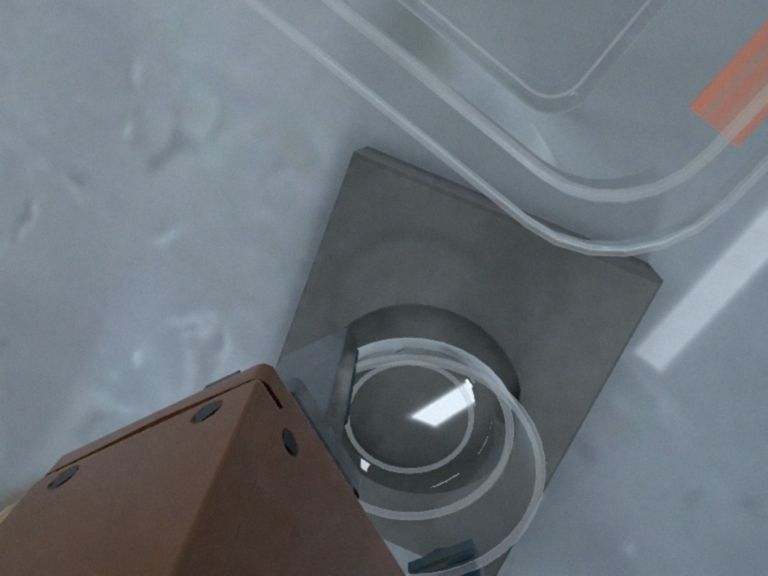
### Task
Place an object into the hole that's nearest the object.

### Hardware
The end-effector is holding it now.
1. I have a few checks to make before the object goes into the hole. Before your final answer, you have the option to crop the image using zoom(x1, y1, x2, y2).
zoom(230, 136, 670, 576)
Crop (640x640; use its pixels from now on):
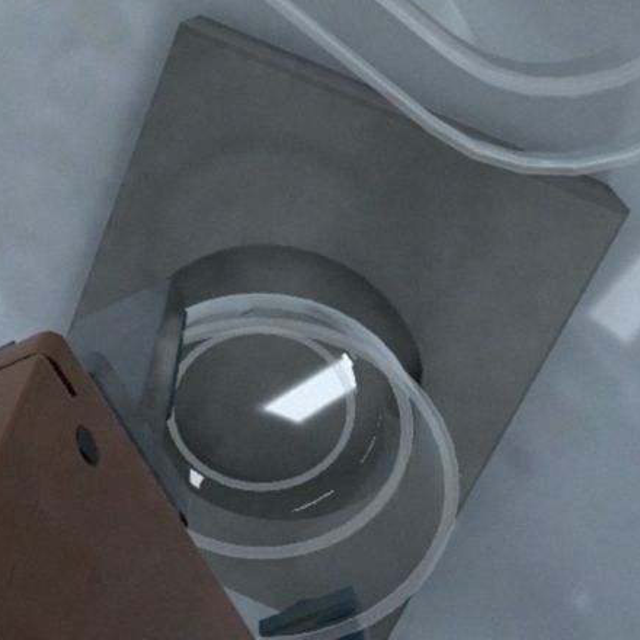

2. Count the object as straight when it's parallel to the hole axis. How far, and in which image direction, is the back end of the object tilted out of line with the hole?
8° to the right

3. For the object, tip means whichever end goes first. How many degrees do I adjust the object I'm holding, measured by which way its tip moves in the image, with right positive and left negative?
8°

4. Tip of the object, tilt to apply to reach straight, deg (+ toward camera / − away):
-2°

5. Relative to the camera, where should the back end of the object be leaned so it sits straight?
Toward the camera

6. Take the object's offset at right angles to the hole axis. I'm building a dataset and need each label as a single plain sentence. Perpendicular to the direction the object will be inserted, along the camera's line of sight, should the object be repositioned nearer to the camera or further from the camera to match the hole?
It should be repositioned nearer to the camera.

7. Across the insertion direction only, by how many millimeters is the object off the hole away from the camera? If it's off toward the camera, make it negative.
+1 mm
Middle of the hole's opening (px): (270, 388)
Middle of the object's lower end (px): (260, 407)
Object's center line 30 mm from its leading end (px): (259, 482)
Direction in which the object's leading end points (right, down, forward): [0.04, -0.35, 0.94]
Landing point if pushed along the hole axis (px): (265, 389)
